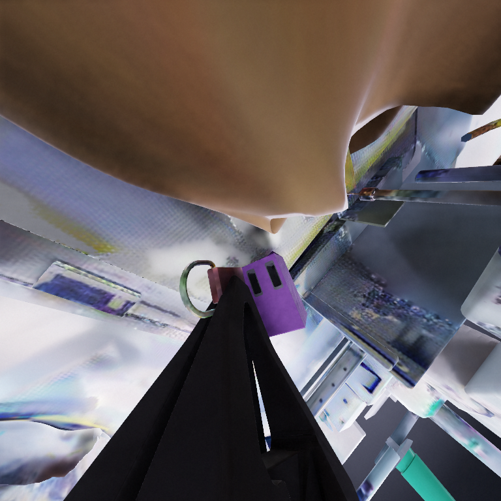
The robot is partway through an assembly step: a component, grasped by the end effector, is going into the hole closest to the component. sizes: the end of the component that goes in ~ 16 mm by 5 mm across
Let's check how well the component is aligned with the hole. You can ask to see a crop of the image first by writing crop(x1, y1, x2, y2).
crop(150, 200, 280, 330)
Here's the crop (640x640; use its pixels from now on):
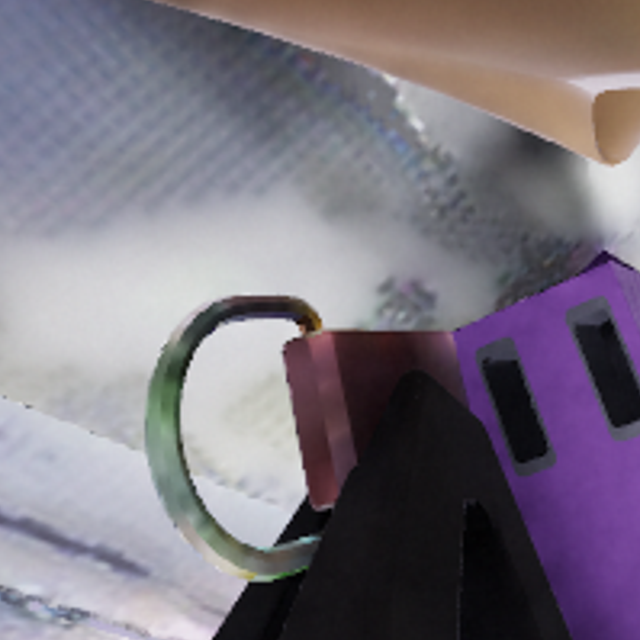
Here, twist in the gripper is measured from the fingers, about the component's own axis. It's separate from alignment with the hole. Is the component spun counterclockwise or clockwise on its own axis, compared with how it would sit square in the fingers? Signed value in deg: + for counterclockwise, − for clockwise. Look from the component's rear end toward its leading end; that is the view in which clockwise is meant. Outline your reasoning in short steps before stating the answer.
Across its leading end, its midline runs from x=437, y=333 to x=466, y=457
Square in the fingers, that would run from x=431, y=335 to x=473, y=454
So it's rolled about 7° clockwise
Final answer: -7
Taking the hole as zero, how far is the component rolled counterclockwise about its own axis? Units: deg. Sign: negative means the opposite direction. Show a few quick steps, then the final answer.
Across its leading end, its midline runs from x=437, y=333 to x=466, y=457
Matched to the hole, that would run from x=431, y=335 to x=473, y=455
So it's rolled about 7° clockwise
Final answer: -7
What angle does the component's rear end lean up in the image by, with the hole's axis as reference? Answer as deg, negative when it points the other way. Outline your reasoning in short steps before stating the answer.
Leading end at x=451, y=393
30 mm back along its center line: x=303, y=421
If it were straight, that would be at x=303, y=413
The difference has a component of 8.2 px down in the image
At about 11.33 px/mm, that's 8.2 / 11.33 = 0.7 mm
Its rear end leans asin(0.7 / 30) = 1° that way, so its leading end points up in the image
Final answer: -1
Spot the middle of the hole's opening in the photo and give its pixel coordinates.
x=514, y=405
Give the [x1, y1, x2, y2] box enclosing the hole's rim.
[479, 347, 550, 465]
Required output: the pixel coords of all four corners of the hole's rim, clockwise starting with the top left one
x=479, y=360, x=511, y=347, x=550, y=453, x=516, y=465
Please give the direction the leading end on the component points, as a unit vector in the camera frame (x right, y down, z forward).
[0.39, 0.10, 0.92]
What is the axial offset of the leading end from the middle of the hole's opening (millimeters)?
21.3 mm
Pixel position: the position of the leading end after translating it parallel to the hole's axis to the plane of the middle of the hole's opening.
x=513, y=386
